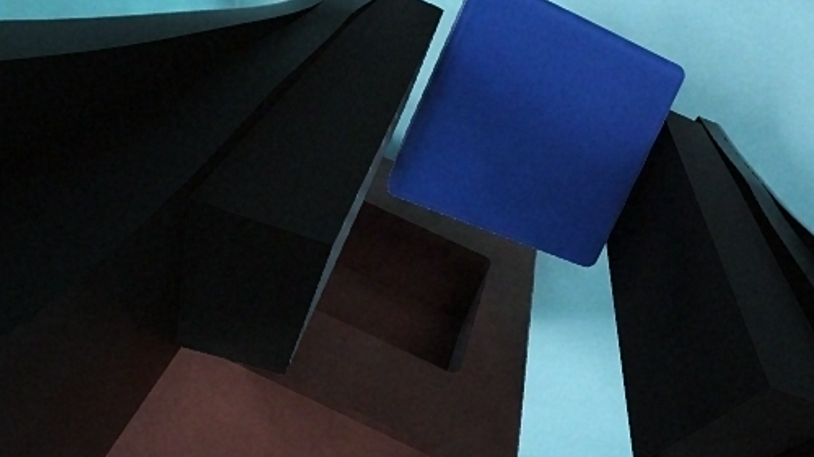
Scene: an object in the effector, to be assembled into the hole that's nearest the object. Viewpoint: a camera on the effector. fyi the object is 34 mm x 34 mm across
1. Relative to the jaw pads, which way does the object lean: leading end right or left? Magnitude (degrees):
Left, 1°

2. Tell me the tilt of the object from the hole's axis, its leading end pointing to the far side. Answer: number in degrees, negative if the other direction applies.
-6

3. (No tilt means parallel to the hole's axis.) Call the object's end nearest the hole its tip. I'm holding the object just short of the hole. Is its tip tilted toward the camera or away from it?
Toward the camera.

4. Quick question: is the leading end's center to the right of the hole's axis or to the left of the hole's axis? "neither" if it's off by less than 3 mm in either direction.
Right

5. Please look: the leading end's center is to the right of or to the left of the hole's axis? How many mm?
Right, 10.7 mm

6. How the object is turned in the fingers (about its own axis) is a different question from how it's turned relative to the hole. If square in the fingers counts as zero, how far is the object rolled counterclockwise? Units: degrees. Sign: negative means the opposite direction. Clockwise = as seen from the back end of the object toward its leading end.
0

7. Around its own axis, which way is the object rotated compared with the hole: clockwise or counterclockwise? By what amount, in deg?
Counterclockwise, 13°

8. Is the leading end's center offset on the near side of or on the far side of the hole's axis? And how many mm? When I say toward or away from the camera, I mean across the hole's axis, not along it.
Near side, 2.2 mm

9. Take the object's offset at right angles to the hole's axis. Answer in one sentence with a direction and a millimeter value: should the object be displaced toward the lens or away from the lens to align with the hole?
It should be displaced 2.2 mm away from the lens.

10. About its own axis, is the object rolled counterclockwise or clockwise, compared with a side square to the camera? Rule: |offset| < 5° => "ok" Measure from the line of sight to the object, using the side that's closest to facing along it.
Counterclockwise
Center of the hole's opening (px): (390, 264)
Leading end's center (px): (482, 197)
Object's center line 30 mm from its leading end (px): (552, 44)
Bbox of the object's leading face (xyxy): [381, 141, 594, 274]
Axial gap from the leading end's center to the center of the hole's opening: 20.7 mm
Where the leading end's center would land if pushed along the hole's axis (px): (439, 292)
